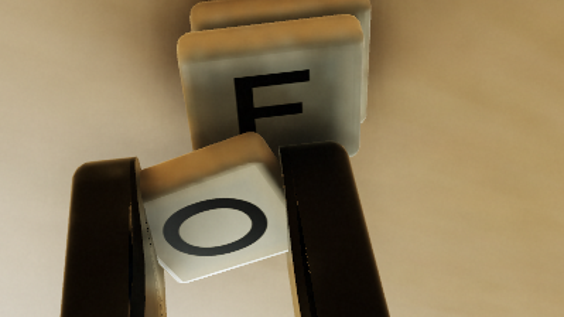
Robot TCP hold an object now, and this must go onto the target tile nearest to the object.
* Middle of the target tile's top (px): [275, 112]
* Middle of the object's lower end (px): [213, 198]
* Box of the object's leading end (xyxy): [100, 123, 317, 259]
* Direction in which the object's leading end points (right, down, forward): [-0.06, -0.70, 0.72]
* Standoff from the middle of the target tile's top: 1.0 mm
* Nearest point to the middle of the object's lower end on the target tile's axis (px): [276, 118]
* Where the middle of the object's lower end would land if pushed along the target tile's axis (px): [212, 191]
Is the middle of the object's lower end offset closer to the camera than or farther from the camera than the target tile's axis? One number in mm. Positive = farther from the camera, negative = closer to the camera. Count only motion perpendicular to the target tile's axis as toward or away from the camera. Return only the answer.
11.7
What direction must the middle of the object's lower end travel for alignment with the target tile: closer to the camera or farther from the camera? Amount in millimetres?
Closer, 11.7 mm
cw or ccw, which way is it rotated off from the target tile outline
ccw
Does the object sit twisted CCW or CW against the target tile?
It sits twisted 20° CCW.
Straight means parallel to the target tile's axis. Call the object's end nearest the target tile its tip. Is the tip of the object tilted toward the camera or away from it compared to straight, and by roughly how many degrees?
Toward the camera, 3°
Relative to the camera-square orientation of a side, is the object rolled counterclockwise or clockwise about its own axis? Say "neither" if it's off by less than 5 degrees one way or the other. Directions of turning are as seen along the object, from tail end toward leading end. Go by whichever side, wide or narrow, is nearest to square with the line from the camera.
Counterclockwise
